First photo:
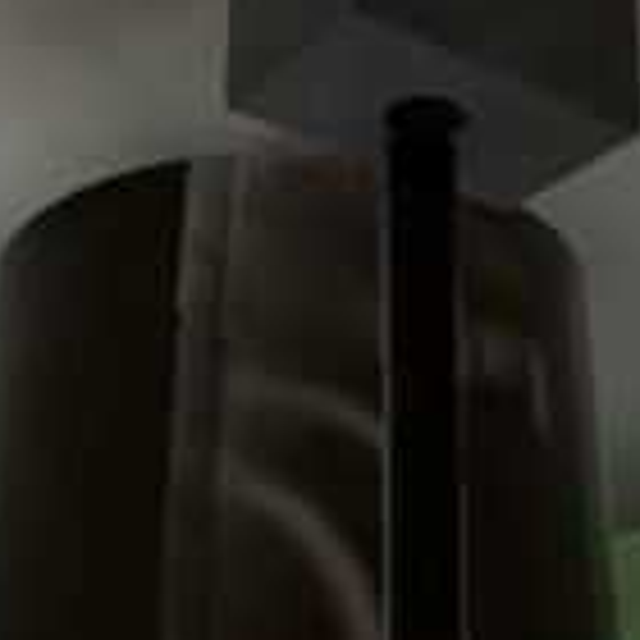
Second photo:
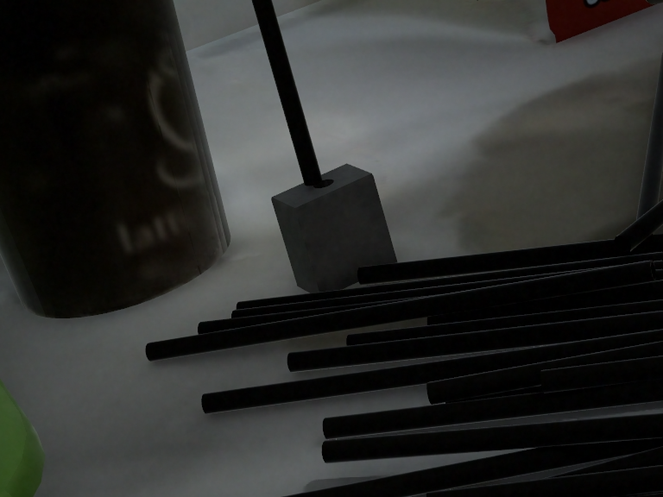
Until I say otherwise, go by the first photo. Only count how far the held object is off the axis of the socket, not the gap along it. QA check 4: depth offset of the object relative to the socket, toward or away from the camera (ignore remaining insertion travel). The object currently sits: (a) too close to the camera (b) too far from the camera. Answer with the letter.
b
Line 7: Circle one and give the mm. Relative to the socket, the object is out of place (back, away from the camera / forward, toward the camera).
Back, away from the camera, 2.6 mm
